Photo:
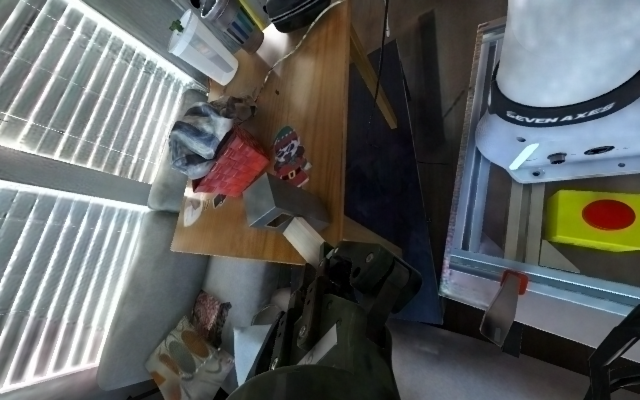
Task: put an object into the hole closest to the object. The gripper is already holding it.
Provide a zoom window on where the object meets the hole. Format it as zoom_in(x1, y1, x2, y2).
zoom_in(240, 180, 340, 280)
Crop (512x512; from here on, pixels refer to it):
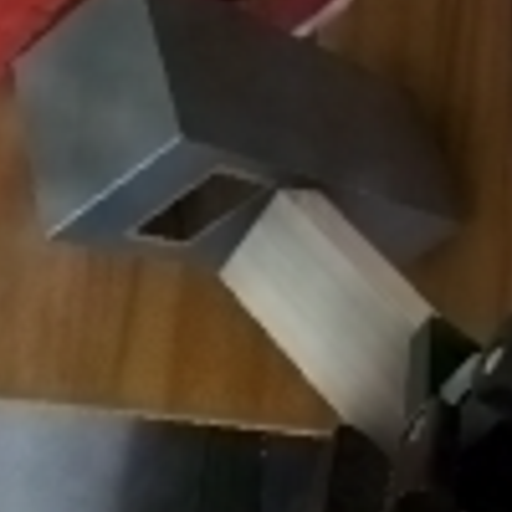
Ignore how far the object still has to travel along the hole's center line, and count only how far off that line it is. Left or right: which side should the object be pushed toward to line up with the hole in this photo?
left
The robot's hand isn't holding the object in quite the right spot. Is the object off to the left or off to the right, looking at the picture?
It's off to the right.
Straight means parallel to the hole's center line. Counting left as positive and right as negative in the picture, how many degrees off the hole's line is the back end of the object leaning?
-23°
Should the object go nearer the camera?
Yes
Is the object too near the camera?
No
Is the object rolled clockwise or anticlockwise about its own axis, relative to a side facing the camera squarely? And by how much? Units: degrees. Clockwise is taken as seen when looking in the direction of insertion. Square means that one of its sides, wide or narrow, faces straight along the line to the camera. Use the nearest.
25° anticlockwise
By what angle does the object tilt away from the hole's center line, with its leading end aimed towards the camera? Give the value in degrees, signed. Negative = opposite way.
-5
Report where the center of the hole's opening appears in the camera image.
[200, 208]
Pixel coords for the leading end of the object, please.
[268, 231]
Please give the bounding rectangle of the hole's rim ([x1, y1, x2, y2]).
[132, 171, 267, 242]
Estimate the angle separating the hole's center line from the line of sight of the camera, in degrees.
63
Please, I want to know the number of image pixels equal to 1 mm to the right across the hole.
4.8
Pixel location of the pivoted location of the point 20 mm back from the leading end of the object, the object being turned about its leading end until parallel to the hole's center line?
[293, 314]
